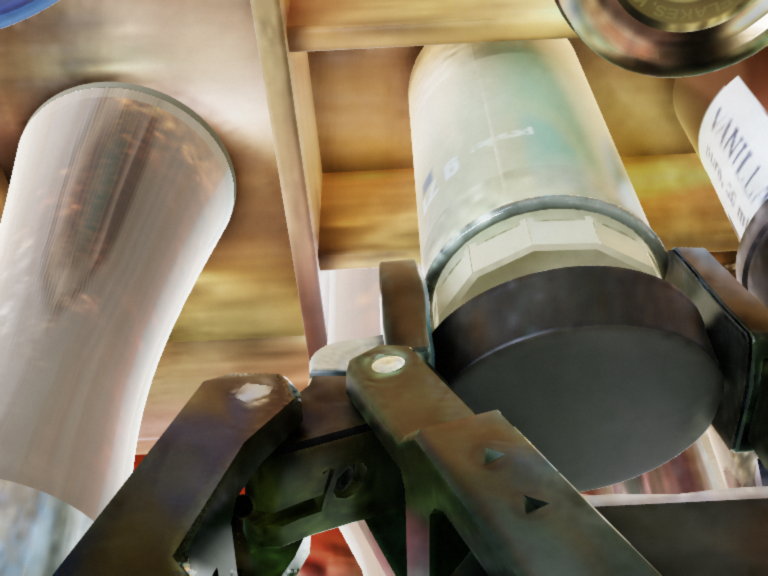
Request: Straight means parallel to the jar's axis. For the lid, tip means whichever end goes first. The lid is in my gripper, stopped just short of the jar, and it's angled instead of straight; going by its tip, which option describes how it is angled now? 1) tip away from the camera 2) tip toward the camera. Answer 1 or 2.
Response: 2
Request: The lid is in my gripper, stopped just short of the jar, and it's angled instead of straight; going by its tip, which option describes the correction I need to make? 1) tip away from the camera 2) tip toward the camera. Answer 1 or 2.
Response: 1
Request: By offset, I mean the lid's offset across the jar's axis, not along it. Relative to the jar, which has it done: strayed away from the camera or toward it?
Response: toward
